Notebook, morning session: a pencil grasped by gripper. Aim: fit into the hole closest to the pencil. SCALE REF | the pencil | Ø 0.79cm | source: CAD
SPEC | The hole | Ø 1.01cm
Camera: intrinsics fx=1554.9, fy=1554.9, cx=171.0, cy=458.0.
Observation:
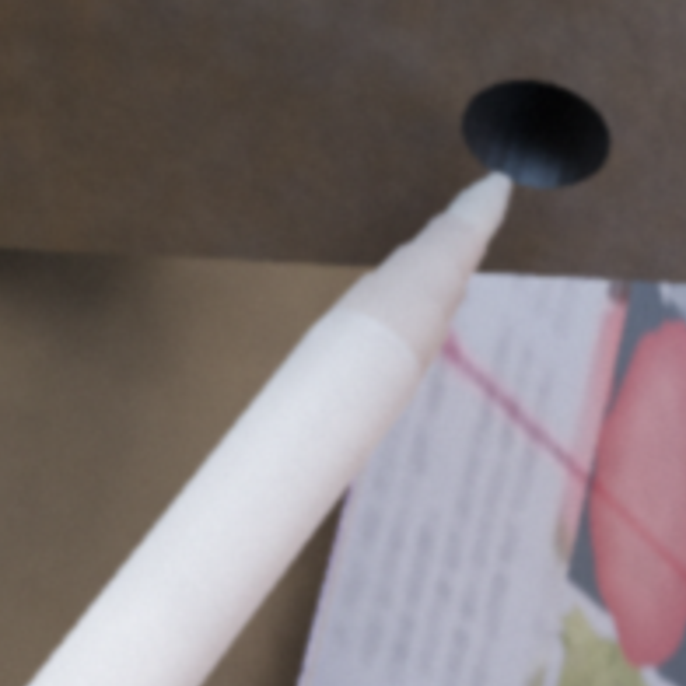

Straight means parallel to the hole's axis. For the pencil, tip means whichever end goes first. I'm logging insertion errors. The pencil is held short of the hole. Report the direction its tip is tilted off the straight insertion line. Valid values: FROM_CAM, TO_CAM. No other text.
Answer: TO_CAM

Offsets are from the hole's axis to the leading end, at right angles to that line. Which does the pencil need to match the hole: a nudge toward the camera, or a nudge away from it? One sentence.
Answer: It needs a nudge toward the camera.

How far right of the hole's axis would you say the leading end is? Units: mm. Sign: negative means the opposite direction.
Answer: -1.1

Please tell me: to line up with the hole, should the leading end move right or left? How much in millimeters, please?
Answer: Right, 1.1 mm

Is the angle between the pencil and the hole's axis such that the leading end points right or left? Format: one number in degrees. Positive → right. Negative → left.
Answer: 15

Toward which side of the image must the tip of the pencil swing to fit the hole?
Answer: Left
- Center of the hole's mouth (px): (534, 136)
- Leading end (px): (503, 178)
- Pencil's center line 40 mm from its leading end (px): (165, 621)
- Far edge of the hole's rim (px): (518, 184)
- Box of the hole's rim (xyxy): [461, 80, 610, 188]
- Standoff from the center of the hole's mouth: 1.9 mm
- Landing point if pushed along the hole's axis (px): (510, 157)
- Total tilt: 16 degrees
